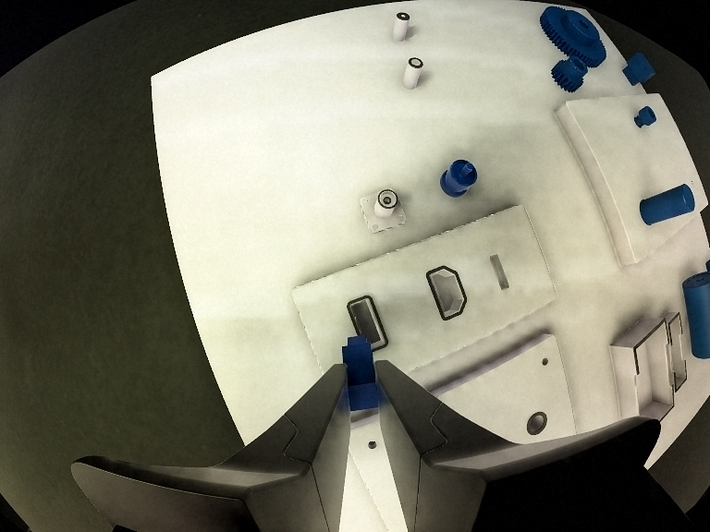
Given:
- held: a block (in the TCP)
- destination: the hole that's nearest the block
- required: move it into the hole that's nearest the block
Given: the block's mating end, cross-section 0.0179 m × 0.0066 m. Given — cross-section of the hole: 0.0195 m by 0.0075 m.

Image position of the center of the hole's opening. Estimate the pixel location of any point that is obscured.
[367, 324]

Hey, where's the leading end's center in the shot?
[360, 357]

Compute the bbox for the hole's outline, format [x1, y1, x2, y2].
[350, 299, 384, 349]

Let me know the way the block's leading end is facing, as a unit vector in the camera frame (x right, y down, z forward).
[-0.01, -0.21, 0.98]

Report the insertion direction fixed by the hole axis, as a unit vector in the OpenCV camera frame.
[-0.05, 0.12, 0.99]

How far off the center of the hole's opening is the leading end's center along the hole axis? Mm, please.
Hard to tell when looking along the axis: roughly 9 to 24 mm. A look from the side would settle it.

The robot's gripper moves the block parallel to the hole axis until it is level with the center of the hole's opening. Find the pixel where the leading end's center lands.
[358, 352]

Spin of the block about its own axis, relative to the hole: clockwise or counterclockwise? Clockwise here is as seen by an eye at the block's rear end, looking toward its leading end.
clockwise

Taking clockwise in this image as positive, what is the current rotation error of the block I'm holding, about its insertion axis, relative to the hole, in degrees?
+10°

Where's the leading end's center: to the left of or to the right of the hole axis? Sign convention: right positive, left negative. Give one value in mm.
-3.7

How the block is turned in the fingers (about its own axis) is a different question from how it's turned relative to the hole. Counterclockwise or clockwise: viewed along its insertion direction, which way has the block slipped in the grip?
It has slipped counterclockwise in the grip.

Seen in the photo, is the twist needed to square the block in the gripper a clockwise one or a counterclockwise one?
It's a clockwise twist.

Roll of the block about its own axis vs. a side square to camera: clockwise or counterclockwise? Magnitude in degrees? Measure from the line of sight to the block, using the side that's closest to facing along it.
counterclockwise, 7°

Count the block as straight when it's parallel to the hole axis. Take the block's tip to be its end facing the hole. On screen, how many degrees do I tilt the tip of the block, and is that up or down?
19°, down

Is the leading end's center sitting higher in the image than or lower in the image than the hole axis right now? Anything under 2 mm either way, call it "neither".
lower

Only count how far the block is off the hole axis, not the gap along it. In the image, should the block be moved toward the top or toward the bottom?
Top

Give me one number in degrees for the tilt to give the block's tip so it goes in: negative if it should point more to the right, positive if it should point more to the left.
+2°

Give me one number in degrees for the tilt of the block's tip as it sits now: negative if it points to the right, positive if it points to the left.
-2°
